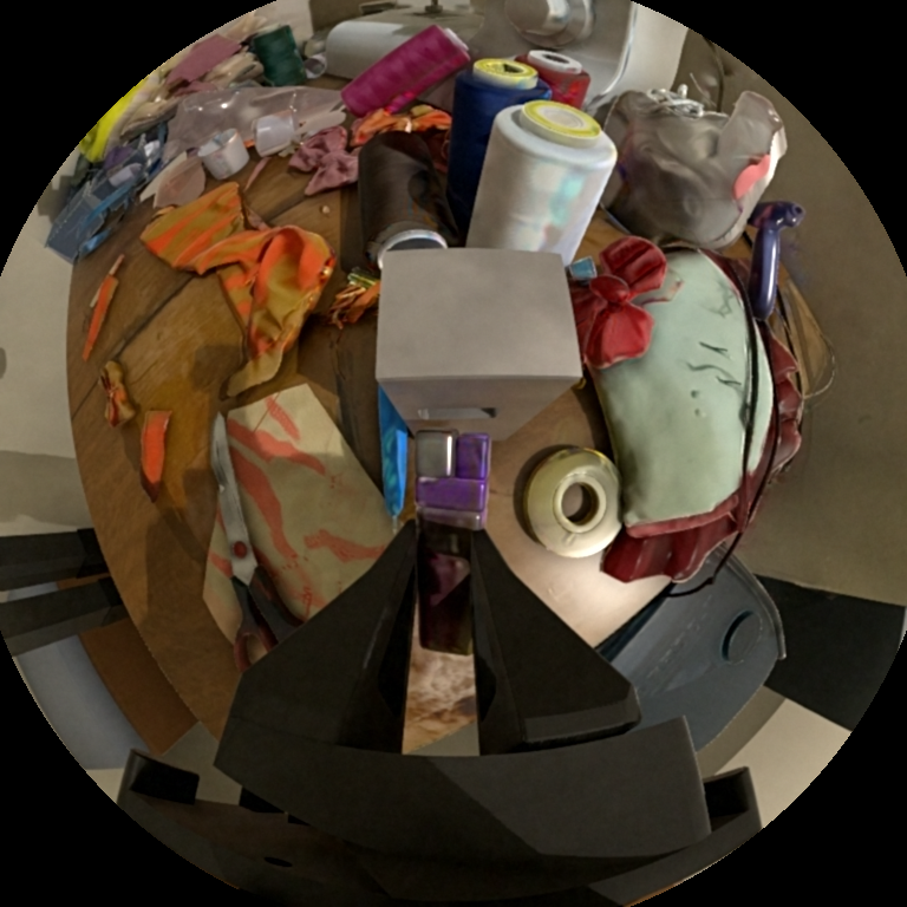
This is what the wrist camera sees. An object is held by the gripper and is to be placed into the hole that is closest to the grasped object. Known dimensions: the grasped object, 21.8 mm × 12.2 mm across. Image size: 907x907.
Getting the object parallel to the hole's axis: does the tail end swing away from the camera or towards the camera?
towards

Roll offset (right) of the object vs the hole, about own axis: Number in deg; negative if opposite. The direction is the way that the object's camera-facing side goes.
-12

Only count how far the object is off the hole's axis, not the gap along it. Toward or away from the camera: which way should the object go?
Away from the camera

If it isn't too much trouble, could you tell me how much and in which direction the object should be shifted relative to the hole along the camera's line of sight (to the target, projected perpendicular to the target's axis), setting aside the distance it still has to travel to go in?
5.5 mm away from the camera

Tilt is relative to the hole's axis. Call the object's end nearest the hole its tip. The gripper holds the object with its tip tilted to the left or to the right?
The tip is tilted to the right.

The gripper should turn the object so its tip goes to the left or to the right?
So the tip goes to the left.

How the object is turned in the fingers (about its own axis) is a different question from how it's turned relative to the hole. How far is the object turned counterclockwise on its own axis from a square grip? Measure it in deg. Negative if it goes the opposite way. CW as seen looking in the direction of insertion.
11
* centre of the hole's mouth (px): [459, 413]
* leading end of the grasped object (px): [453, 429]
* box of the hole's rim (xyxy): [417, 407, 502, 419]
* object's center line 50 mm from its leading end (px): [449, 577]
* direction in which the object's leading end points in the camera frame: [0.03, -0.99, -0.17]
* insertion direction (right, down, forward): [-0.03, -1.00, 0.10]
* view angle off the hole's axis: 78°
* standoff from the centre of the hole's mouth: 5.8 mm
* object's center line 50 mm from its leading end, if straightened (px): [457, 594]
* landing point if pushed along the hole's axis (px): [452, 410]
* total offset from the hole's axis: 5.8 mm
